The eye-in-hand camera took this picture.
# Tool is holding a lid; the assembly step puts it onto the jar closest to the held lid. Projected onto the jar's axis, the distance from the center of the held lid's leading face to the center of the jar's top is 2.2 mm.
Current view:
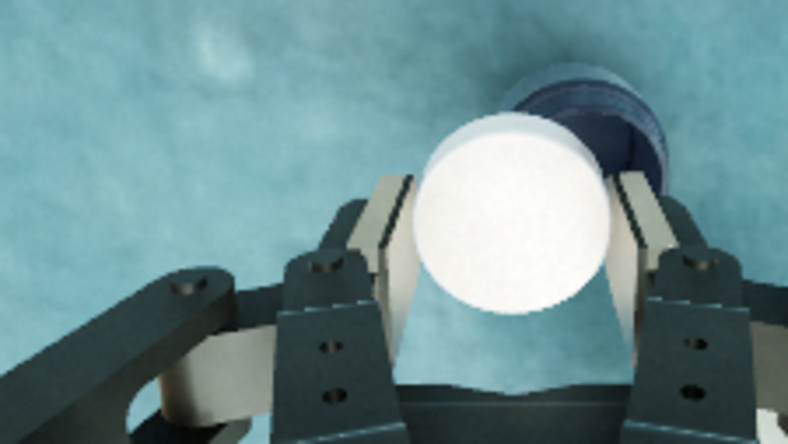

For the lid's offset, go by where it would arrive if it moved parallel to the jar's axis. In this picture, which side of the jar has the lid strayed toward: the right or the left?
It has strayed toward the left.
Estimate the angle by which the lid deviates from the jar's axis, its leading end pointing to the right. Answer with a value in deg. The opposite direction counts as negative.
4
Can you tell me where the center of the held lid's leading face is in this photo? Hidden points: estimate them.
(512, 202)
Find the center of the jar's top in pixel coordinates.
(588, 184)
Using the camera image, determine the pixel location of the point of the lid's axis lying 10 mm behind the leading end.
(512, 222)
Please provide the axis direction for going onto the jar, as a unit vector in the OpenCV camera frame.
[-0.07, -0.29, 0.95]
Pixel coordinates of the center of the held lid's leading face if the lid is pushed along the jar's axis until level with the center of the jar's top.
(511, 198)
